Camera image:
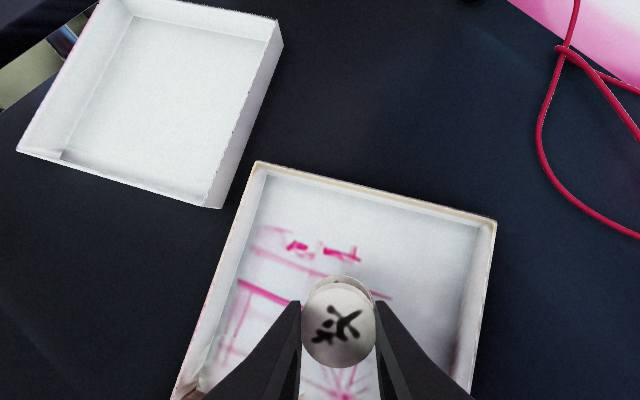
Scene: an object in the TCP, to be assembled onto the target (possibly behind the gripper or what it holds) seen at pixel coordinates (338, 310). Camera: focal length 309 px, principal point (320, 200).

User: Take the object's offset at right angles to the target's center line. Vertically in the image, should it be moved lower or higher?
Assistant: Higher

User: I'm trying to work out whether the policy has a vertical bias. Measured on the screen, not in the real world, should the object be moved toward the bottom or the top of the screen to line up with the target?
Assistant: Top

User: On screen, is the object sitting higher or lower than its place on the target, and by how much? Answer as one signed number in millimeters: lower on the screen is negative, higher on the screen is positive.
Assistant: -2.4 mm

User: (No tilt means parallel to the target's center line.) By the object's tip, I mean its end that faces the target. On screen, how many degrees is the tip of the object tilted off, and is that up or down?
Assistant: 10°, up

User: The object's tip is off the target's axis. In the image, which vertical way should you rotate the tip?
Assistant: Down

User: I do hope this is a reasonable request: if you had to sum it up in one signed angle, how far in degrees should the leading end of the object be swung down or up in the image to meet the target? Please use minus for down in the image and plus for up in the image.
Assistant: -10°
